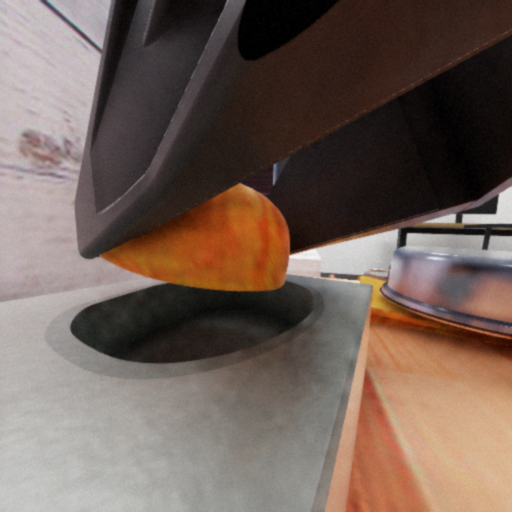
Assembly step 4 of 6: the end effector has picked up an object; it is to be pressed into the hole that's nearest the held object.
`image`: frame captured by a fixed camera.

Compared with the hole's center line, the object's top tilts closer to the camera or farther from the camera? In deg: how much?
closer, 3°
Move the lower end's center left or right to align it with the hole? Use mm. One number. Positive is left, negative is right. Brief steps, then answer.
Lower end at (207, 262), hole at (220, 296)
Gap along the axis ≈ 8.7 mm
Pushed straight in, it lands at (206, 290)
Its miss has a component of 13.7 px left
Scale that way ≈ 3.38 px/mm
Offset = 13.7 / 3.38 = 4.1 mm
Answer: -4.1
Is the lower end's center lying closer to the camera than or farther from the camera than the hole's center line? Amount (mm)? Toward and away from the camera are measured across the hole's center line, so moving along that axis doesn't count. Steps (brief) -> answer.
Lower end at (207, 262), hole at (220, 296)
Gap along the axis ≈ 8.7 mm
Pushed straight in, it lands at (206, 290)
Its miss has a component of 6.7 px farther from the camera
Scale that way ≈ 0.87 px/mm
Offset = 6.7 / 0.87 = 7.7 mm
Answer: farther, 7.7 mm
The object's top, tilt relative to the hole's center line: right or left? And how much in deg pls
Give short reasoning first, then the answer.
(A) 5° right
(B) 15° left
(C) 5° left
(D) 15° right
Lower end at (207, 262)
20 mm back along its center line: (225, 200)
If it were straight, that would be at (208, 197)
The difference has a component of 17.3 px right
At about 3.35 px/mm, that's 17.3 / 3.35 = 5.2 mm
Its top leans asin(5.2 / 20) = 15° that way, so its lower end points left
Answer: D
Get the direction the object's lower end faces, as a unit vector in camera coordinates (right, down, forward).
[-0.30, 0.95, 0.09]
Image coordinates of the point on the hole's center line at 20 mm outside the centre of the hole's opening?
(221, 226)
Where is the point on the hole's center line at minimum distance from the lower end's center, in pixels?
(221, 266)
